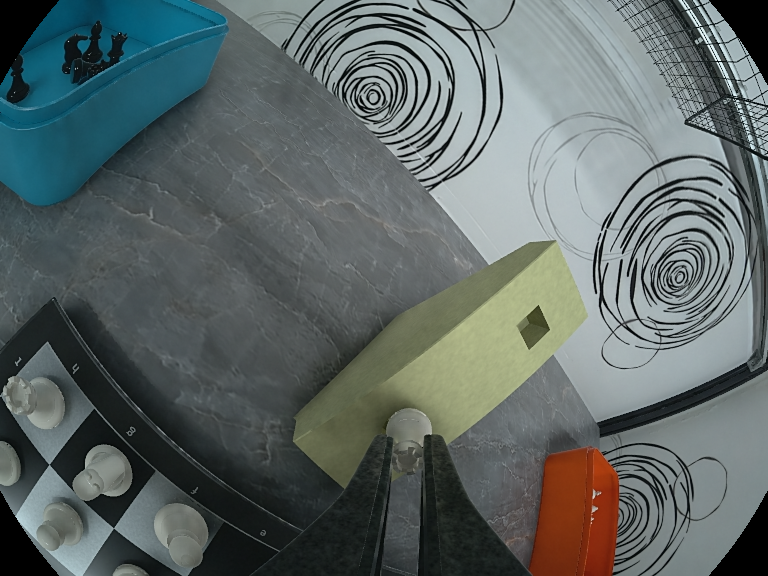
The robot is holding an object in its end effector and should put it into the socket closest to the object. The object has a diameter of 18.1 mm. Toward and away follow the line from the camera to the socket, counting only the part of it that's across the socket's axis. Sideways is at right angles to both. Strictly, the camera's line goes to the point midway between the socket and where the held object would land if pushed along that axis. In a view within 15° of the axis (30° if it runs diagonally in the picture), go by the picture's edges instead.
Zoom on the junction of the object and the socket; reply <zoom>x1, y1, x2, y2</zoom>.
<zoom>350, 360, 460, 470</zoom>
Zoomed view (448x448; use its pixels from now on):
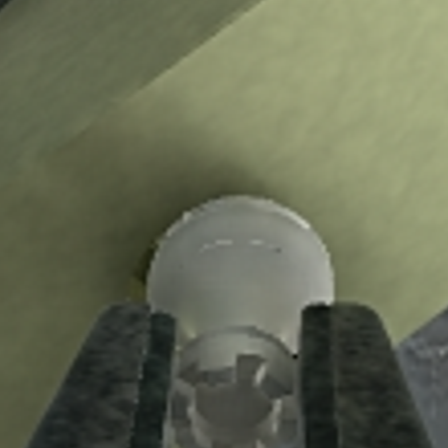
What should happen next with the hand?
Tilt the object's back end 12 deg right and 11 deg to the far side, pivoting on its leading end. Move the object 1.8 mm left and 3.2 mm to the far side. Then slide it straight in.
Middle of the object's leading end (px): [241, 272]
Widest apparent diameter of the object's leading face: 177 px
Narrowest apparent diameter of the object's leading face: 153 px
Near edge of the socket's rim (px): [192, 213]
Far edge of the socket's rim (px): [264, 359]
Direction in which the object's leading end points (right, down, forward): [0.10, 0.01, 1.00]
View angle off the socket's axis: 35 deg
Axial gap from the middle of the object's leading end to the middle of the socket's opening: 2.5 mm
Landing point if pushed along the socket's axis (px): [234, 260]
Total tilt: 16 deg
